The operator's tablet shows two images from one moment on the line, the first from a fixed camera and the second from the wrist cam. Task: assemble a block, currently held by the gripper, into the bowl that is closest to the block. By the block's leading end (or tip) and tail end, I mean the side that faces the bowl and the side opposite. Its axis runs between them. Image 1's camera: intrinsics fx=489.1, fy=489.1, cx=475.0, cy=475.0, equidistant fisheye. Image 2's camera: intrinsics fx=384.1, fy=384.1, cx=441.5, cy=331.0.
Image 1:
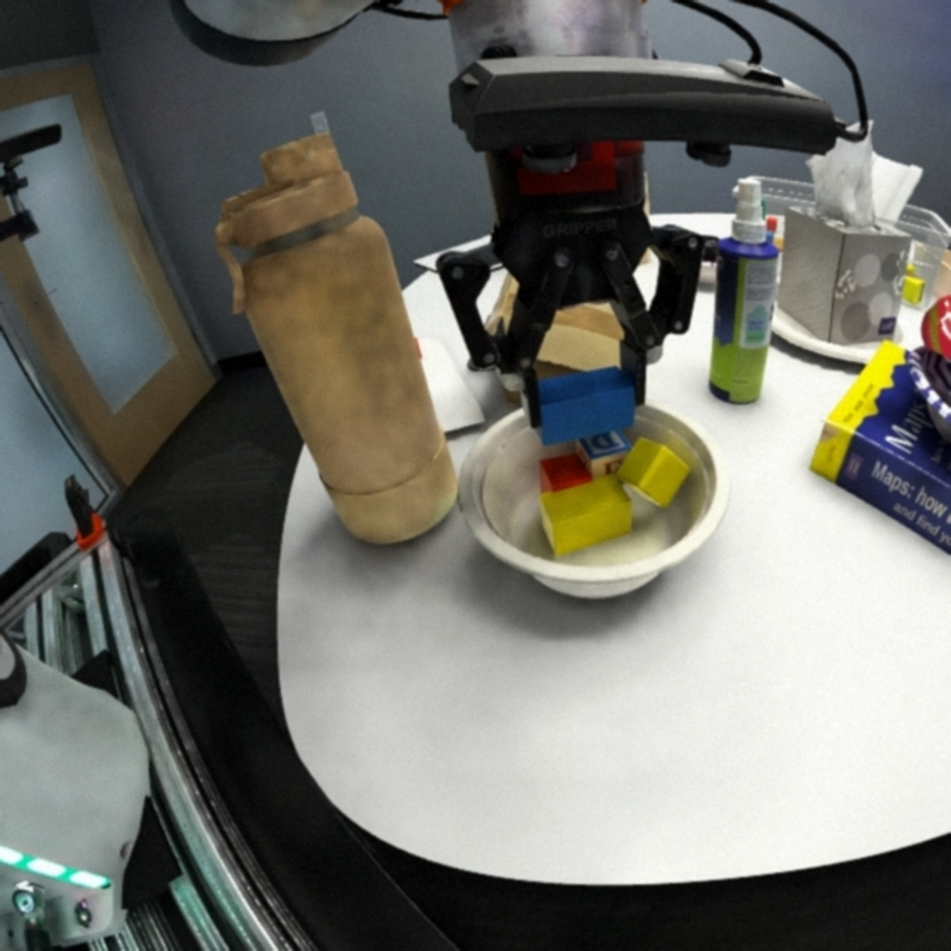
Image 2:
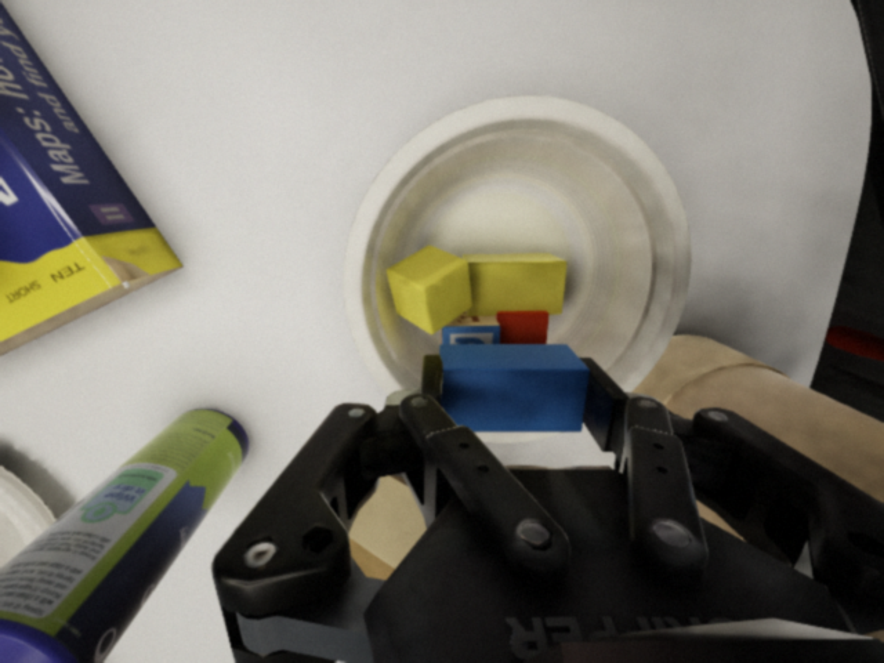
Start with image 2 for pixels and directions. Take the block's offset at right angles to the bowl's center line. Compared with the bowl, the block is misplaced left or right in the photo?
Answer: Left
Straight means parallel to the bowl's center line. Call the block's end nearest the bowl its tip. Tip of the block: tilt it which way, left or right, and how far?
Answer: 3° to the left
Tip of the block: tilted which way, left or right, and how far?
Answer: 3° to the right
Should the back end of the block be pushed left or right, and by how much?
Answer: Right, 3°
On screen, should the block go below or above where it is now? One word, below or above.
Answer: above
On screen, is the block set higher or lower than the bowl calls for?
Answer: lower
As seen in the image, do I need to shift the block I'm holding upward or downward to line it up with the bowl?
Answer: upward
